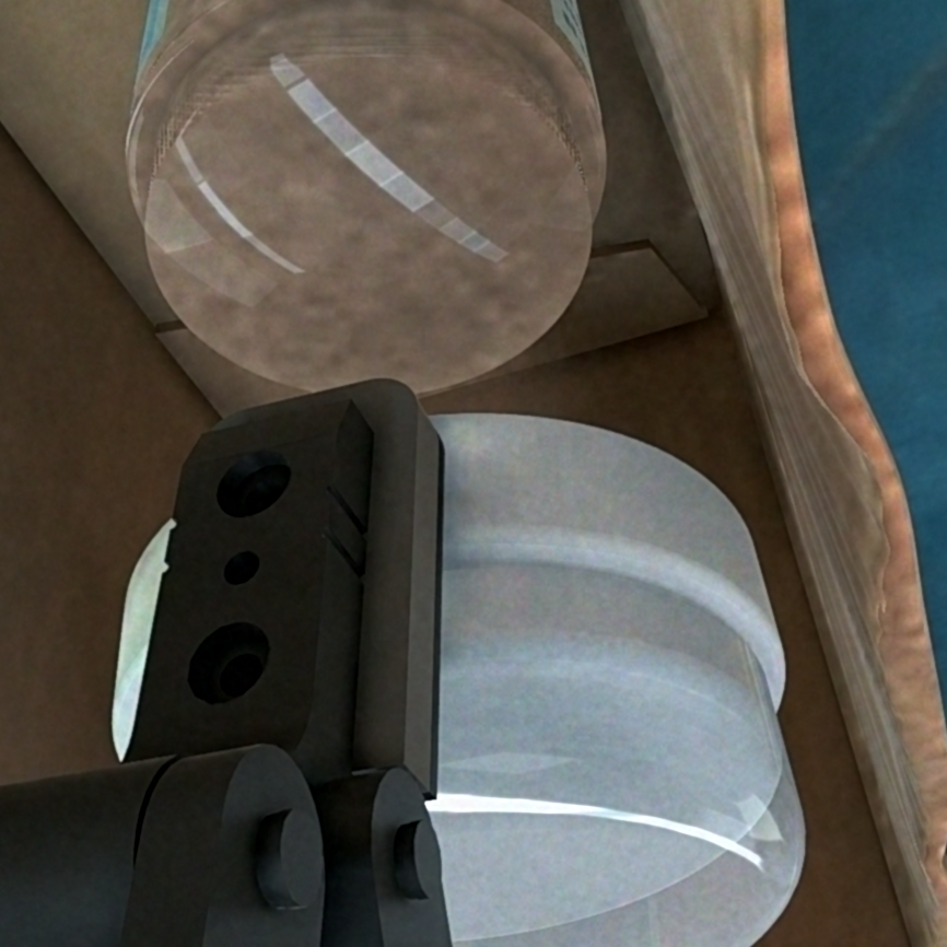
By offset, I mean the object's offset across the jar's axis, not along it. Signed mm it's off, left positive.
-7 mm
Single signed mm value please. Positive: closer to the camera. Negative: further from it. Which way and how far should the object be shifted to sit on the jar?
7
